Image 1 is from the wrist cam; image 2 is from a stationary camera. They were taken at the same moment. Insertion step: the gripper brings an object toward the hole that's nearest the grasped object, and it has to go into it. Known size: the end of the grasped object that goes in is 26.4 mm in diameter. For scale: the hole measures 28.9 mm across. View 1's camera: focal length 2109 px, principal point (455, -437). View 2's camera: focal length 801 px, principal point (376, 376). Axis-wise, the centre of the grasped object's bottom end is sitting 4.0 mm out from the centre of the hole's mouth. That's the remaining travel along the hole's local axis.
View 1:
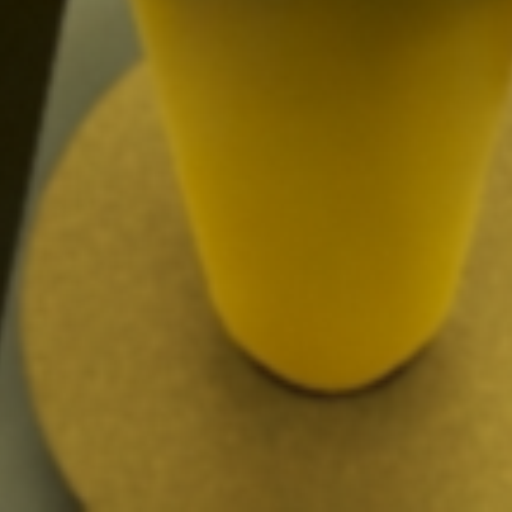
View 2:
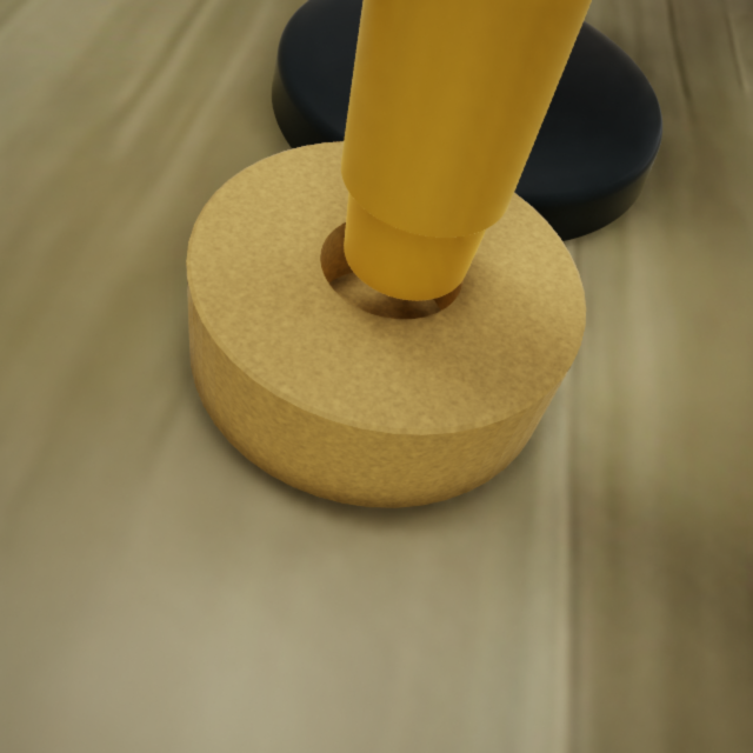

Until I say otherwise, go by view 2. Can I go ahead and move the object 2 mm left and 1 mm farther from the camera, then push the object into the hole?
Yes. It's already straight, so go ahead.
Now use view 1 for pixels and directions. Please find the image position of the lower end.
(334, 291)
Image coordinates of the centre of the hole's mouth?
(333, 280)
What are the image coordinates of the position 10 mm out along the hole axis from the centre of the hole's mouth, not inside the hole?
(332, 260)
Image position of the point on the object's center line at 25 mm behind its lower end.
(334, 237)
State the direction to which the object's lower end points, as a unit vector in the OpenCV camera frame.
[-0.05, 0.54, 0.84]
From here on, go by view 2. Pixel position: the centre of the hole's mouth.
(392, 264)
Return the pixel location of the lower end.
(405, 256)
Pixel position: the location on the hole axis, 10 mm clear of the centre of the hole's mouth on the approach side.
(402, 226)
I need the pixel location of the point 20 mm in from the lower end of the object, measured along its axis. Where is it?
(427, 173)
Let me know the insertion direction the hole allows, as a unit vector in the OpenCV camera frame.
[-0.16, 0.60, 0.78]
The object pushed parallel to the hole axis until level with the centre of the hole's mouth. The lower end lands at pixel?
(401, 271)
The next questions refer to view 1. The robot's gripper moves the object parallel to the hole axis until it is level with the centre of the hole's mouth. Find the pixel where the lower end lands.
(334, 299)
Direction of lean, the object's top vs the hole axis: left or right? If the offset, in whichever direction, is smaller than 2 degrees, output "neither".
neither
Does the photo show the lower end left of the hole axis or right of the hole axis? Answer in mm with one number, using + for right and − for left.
0
